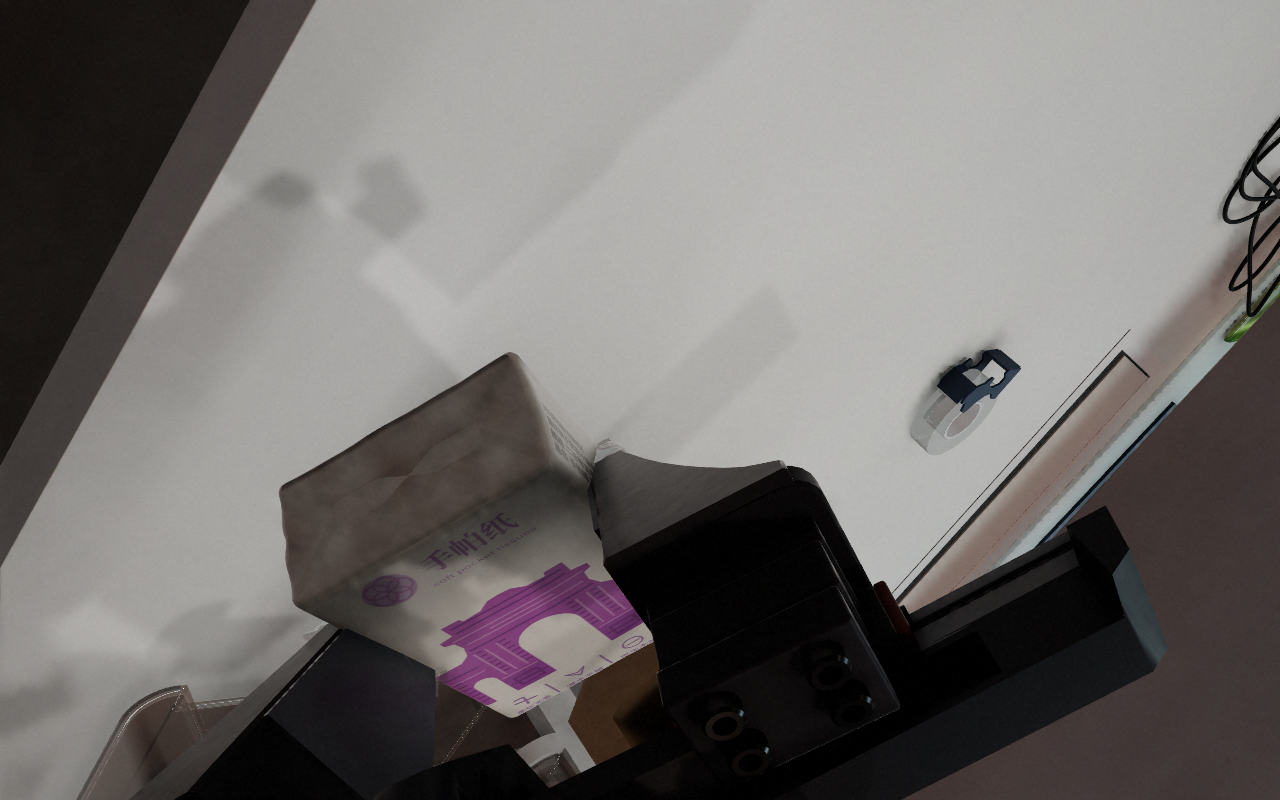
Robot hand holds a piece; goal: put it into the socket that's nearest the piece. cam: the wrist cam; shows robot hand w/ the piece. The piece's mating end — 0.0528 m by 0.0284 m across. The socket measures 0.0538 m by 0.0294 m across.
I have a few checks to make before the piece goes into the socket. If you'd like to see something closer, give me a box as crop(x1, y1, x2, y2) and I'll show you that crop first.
crop(360, 80, 1080, 800)
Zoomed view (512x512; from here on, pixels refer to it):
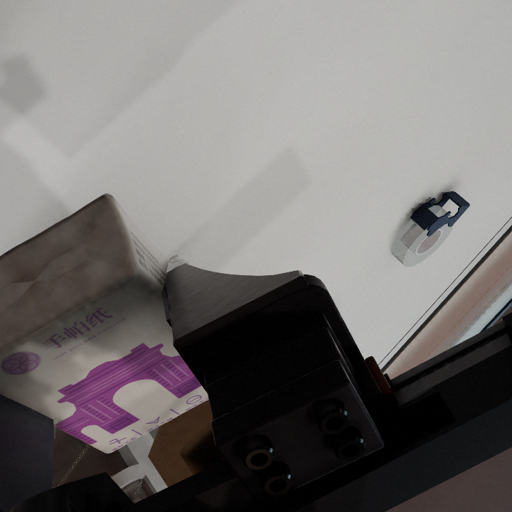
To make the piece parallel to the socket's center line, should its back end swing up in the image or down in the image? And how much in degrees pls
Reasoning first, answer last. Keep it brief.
Leading end at [164, 384]
50 mm back along its center line: [85, 323]
If it were straight, that would be at [85, 343]
The difference has a component of 18.5 px up in the image
At about 3.77 px/mm, that's 18.5 / 3.77 = 4.9 mm
Its back end leans asin(4.9 / 50) = 6° that way, so its leading end points down in the image
Answer: down, 6°
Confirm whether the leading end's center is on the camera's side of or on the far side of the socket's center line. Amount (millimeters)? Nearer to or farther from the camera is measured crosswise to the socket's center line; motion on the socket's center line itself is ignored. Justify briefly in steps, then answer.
Leading end at [164, 384], socket at [240, 437]
Gap along the axis ≈ 94.9 mm
Pushed straight in, it lands at [255, 431]
Its miss has a component of 11.9 px towards the camera
Scale that way ≈ 2.15 px/mm
Offset = 11.9 / 2.15 = 5.5 mm
Answer: camera's side, 5.5 mm
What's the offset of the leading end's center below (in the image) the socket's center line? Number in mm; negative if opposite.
-5.3
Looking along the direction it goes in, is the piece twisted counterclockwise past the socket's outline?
No.
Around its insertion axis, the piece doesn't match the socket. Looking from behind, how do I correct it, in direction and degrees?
Counter-clockwise by 14°
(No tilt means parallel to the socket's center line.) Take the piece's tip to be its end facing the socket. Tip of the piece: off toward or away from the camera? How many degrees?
Toward, 3°
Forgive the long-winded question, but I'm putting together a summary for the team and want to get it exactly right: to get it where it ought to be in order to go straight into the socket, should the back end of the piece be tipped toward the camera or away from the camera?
Toward
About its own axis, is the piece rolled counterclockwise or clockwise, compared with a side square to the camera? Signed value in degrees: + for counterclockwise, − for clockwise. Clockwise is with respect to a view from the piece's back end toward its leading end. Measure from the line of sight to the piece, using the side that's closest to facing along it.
-29
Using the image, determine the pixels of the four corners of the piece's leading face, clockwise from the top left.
[87, 386], [218, 313], [248, 381], [106, 458]
